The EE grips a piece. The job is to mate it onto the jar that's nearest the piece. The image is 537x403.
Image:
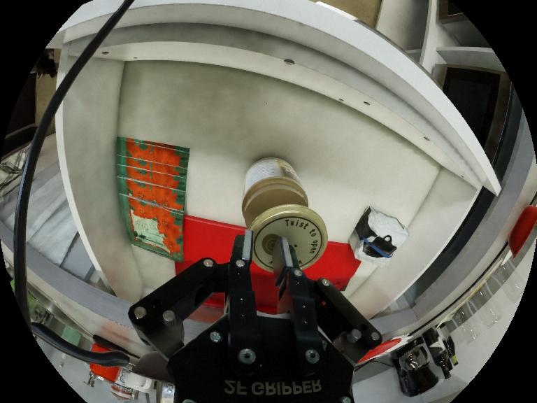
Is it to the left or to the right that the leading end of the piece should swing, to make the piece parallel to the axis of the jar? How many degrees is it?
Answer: 0°
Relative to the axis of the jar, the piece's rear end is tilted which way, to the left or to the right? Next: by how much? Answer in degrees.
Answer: 0°
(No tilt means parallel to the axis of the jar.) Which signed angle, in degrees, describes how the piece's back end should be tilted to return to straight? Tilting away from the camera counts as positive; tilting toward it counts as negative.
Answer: +6°
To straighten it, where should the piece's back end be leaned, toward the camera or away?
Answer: It should be leaned away from the camera.
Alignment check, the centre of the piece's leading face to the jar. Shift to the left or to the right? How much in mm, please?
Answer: Left, 5.2 mm
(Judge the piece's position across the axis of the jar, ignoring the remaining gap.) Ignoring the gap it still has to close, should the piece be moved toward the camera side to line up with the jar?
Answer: Yes
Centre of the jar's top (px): (277, 218)
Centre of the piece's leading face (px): (287, 240)
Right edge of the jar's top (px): (309, 211)
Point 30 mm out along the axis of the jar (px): (280, 238)
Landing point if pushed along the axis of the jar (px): (282, 220)
